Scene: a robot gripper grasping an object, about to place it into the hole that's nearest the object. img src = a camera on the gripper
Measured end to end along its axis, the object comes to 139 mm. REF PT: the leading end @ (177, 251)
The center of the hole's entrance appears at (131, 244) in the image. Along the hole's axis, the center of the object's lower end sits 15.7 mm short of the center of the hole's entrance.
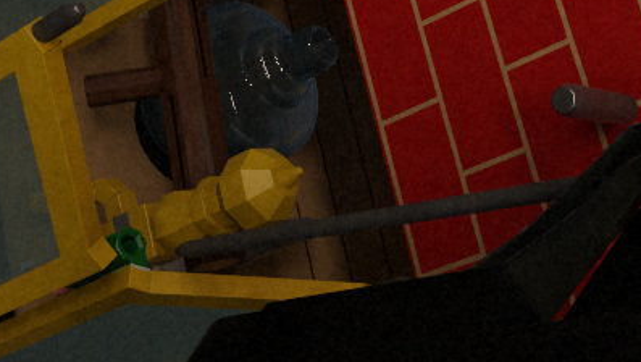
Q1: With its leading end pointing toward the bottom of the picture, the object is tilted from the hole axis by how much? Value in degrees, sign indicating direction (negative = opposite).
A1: -9.6
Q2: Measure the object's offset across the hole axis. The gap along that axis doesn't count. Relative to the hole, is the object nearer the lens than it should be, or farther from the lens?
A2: Nearer
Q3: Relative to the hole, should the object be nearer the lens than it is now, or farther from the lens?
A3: Farther
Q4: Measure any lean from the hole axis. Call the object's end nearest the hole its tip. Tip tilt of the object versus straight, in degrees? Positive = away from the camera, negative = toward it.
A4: +4.6°
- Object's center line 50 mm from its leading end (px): (338, 225)
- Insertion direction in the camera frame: [-0.83, 0.38, 0.40]
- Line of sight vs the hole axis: 42.4°
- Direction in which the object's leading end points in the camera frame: [-0.86, 0.21, 0.47]
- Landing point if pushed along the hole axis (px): (132, 270)
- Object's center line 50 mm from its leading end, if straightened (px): (337, 182)
